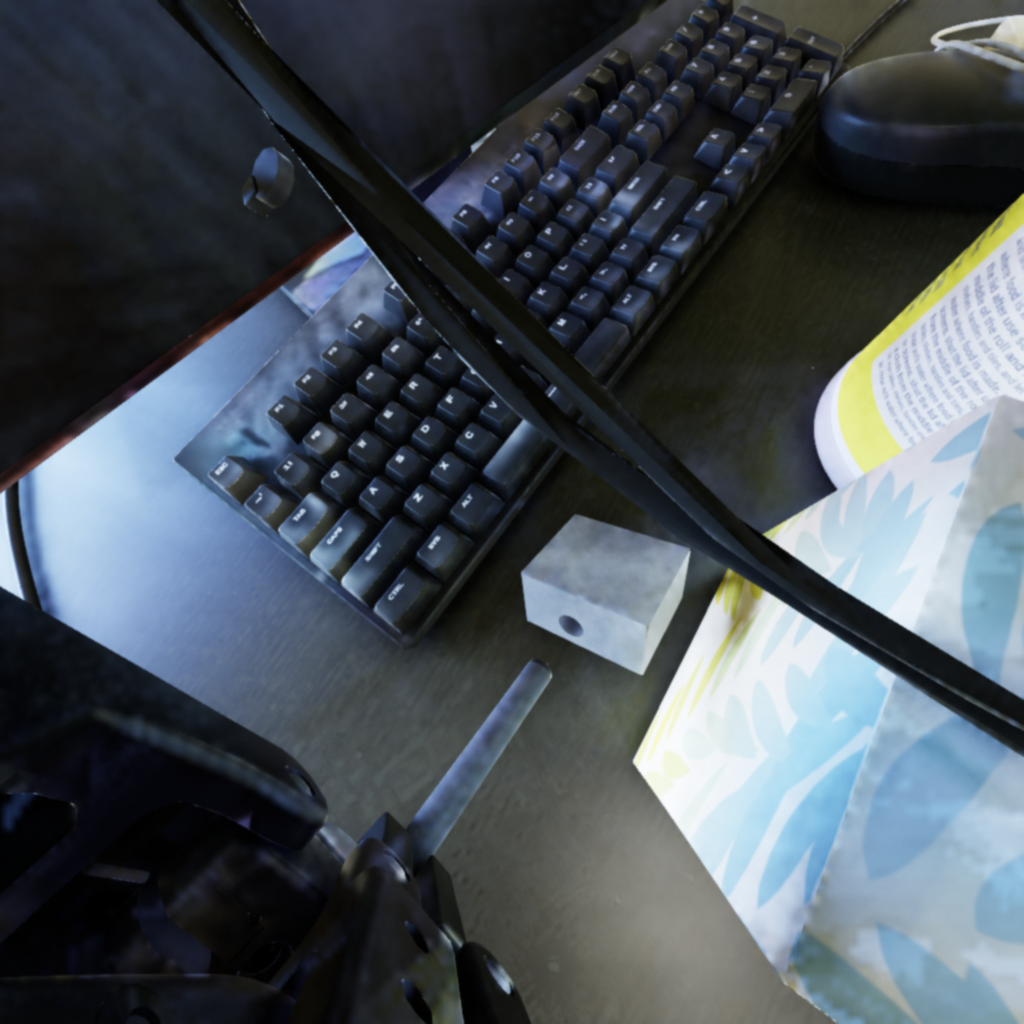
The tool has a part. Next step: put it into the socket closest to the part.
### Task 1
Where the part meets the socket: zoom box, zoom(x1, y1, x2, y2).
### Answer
zoom(450, 550, 630, 730)
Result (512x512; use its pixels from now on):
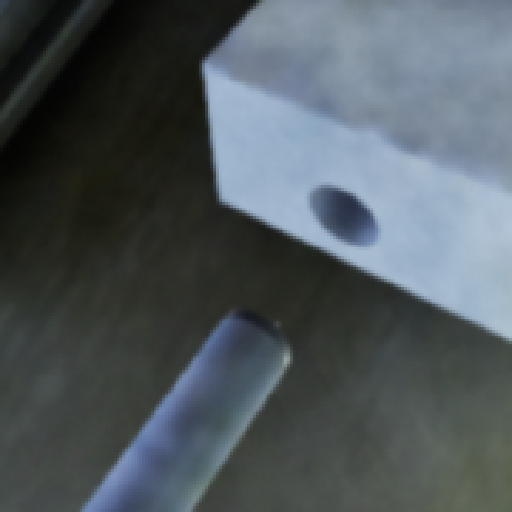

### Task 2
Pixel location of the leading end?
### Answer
(268, 323)

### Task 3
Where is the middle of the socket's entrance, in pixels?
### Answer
(343, 216)

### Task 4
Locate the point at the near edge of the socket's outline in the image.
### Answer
(357, 198)

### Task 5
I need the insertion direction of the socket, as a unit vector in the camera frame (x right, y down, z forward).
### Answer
[0.58, -0.52, 0.63]

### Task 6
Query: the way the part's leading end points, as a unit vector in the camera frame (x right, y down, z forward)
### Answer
[0.55, -0.48, 0.68]

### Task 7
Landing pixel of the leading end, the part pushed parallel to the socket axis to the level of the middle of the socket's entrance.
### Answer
(357, 198)

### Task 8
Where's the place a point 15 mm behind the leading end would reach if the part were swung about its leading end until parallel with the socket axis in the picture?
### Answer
(193, 429)

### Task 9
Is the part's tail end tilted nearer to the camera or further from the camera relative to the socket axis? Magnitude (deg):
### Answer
nearer, 4 degrees

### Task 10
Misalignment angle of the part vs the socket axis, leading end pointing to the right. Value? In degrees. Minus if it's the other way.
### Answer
0

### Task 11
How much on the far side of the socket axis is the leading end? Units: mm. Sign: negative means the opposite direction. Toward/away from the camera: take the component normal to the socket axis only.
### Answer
-5

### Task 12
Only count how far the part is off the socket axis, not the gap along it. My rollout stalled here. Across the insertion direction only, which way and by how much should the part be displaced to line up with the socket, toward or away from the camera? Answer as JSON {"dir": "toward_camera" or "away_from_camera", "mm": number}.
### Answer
{"dir": "away_from_camera", "mm": 5}
